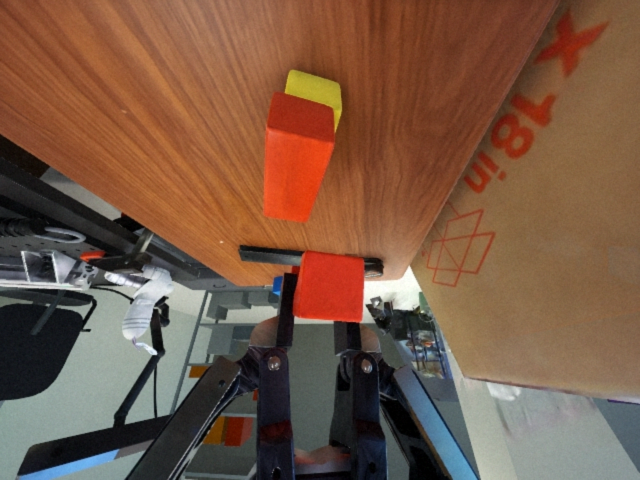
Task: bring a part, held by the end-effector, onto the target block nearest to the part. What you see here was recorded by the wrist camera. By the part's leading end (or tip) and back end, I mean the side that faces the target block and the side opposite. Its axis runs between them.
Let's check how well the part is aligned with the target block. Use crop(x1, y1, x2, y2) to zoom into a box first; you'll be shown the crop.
crop(100, 0, 440, 340)
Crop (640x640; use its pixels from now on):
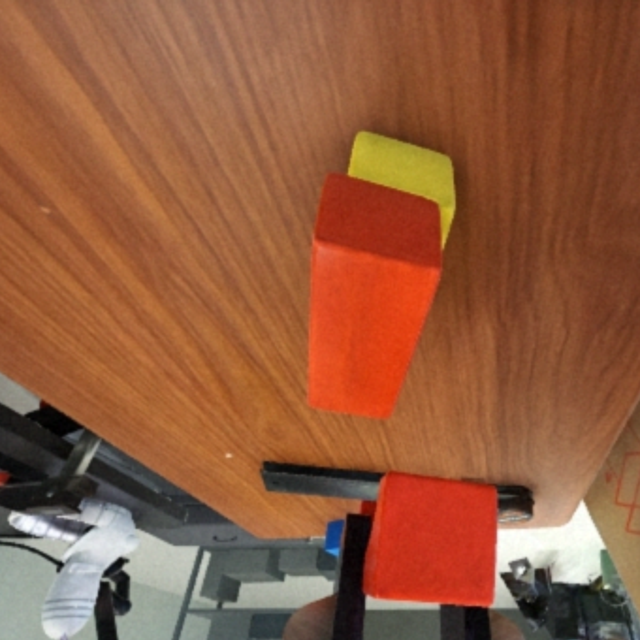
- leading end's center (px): (415, 495)
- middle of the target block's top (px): (361, 354)
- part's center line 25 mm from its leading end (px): (408, 578)
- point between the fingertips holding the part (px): (408, 531)
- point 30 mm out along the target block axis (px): (351, 446)
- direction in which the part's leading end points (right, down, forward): [0.08, -0.95, 0.29]
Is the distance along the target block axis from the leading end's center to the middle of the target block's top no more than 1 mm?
no
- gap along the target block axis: 28 mm
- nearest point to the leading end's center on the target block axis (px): (352, 438)
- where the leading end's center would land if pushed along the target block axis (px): (416, 423)
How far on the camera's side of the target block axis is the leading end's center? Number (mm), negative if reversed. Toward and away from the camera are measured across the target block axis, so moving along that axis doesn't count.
-32
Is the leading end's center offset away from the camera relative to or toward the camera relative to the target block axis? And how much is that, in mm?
away, 32 mm
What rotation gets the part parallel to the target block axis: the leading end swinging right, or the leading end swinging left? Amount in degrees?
left, 3°
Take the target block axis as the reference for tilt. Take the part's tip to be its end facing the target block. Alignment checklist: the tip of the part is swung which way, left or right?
right
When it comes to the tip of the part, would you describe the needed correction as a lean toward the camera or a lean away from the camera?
Away
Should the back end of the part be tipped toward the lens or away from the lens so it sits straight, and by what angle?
Toward the lens, 14°
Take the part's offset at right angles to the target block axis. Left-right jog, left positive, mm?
18 mm
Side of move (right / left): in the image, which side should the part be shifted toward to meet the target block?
Left
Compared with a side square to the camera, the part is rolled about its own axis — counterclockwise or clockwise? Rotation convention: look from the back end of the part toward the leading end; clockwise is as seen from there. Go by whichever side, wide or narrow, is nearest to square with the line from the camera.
clockwise
